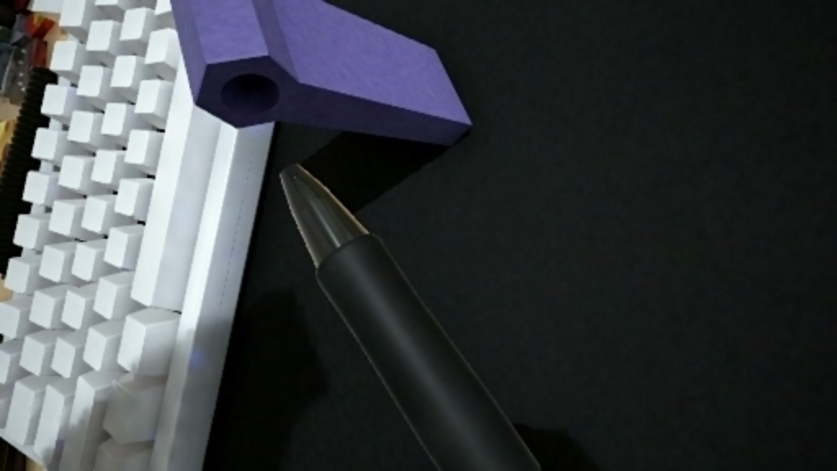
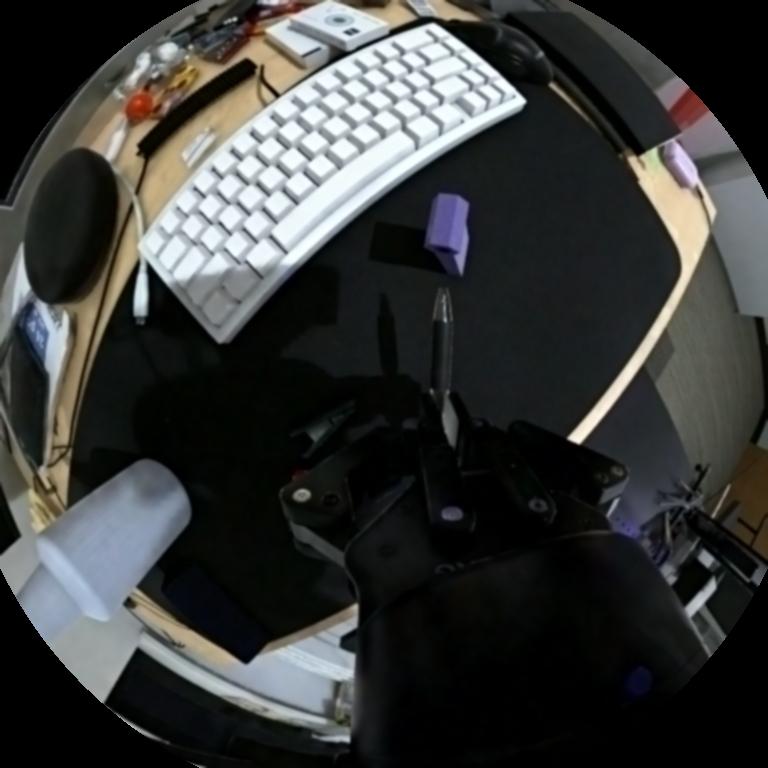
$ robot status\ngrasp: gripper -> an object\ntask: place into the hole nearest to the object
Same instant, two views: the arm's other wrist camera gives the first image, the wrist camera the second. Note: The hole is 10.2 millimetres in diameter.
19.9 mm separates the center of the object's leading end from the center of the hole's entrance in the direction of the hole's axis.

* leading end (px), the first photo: (290, 172)
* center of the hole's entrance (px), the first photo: (251, 95)
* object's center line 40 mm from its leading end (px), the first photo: (437, 385)
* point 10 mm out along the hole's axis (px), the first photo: (264, 139)
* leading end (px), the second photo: (443, 287)
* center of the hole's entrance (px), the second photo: (442, 249)
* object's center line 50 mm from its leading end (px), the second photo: (440, 378)
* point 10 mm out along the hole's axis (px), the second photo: (438, 267)
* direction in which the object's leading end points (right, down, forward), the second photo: [-0.02, -0.93, -0.36]
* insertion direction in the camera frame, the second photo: [0.19, -0.96, -0.21]
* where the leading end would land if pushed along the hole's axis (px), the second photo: (450, 251)
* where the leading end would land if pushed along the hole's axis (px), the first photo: (261, 78)
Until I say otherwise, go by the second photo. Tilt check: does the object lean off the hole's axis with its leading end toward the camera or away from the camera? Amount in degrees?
toward, 11 degrees
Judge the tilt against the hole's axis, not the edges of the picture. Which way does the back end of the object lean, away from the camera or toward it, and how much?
Away from the camera, 11 degrees.
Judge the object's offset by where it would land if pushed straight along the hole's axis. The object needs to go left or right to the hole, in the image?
Left
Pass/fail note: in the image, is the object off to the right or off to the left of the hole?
Off to the right
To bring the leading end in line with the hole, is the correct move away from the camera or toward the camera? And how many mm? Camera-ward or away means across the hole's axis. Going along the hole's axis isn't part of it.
away, 0.3 mm
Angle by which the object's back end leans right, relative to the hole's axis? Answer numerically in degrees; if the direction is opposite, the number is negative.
11
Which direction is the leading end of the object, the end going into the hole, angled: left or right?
left
